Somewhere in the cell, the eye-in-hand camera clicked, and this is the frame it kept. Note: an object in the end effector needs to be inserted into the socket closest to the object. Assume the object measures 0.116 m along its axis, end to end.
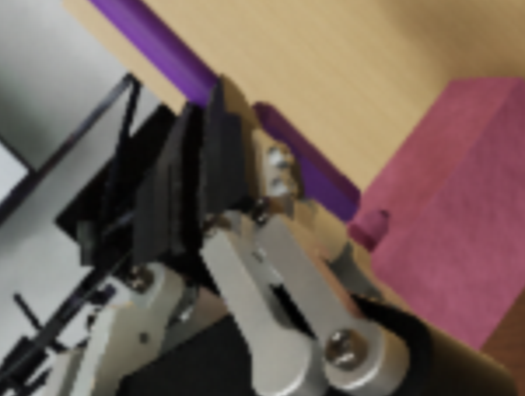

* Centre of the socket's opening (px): [360, 238]
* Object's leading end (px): [337, 214]
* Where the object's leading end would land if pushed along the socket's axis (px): [365, 240]
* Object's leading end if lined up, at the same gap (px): [333, 212]
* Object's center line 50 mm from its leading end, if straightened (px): [213, 96]
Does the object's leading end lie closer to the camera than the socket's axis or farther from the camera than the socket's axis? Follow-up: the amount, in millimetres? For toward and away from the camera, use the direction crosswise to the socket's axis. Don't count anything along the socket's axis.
Hard to tell from this view: somewhere between 10 mm closer and 0 mm. I'd look again from closer, or from another side.
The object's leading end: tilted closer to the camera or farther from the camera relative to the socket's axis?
Farther
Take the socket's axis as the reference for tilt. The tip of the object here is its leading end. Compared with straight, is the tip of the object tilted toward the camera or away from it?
The tip is tilted 5° away from the camera.
